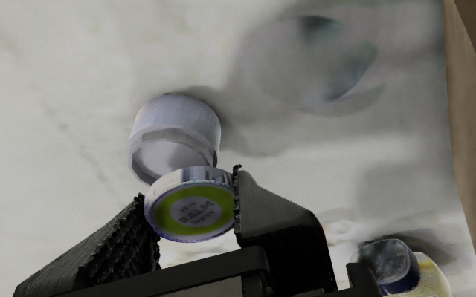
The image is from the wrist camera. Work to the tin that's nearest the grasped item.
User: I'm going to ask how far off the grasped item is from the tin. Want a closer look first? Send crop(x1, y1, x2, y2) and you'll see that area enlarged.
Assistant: crop(60, 37, 320, 297)
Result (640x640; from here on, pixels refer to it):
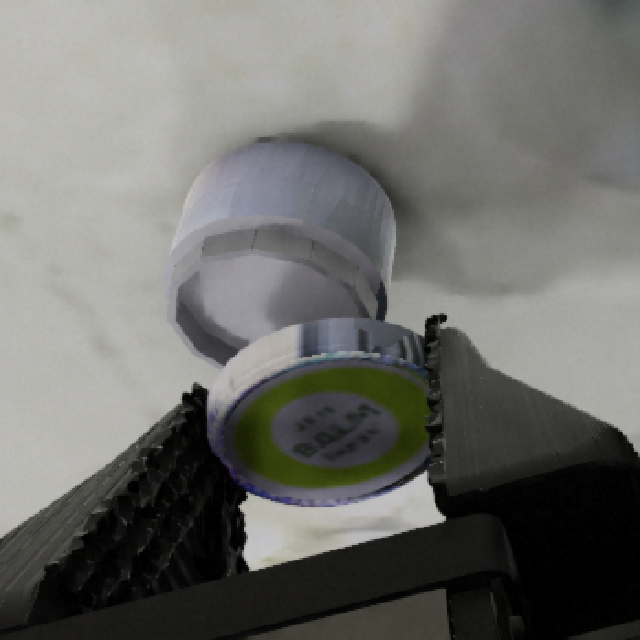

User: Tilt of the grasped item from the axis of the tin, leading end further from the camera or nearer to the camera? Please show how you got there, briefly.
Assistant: Leading end at [332, 402]
10 mm back along its center line: [336, 452]
If it were straight, that would be at [323, 453]
The difference has a component of 2.3 px nearer to the camera
At about 3.55 px/mm, that's 2.3 / 3.55 = 0.6 mm
Its rear end leans asin(0.6 / 10) = 3° that way, so its leading end points further from the camera
Final answer: Further

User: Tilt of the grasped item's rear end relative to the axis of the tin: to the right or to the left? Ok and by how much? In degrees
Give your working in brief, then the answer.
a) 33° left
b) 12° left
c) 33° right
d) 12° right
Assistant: Leading end at [332, 402]
10 mm back along its center line: [336, 452]
If it were straight, that would be at [323, 453]
The difference has a component of 12.5 px to the right
At about 6.31 px/mm, that's 12.5 / 6.31 = 2.0 mm
Its rear end leans asin(2.0 / 10) = 12° that way, so its leading end points to the left
Final answer: d

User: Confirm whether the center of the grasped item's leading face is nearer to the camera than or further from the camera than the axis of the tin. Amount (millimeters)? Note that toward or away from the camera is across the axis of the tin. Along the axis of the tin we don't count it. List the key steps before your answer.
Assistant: Leading end at [332, 402], tin at [270, 322]
Gap along the axis ≈ 12.2 mm
Pushed straight on, it lands at [342, 345]
Its miss has a component of 9.7 px further from the camera
Scale that way ≈ 3.71 px/mm
Offset = 9.7 / 3.71 = 2.6 mm
Final answer: 2.6 mm further

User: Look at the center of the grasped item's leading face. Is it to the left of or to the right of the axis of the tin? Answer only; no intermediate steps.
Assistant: Right

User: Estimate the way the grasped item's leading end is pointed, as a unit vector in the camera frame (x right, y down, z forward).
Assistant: [-0.13, -0.71, 0.69]

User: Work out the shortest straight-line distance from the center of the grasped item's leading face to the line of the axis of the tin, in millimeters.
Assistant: 12.9
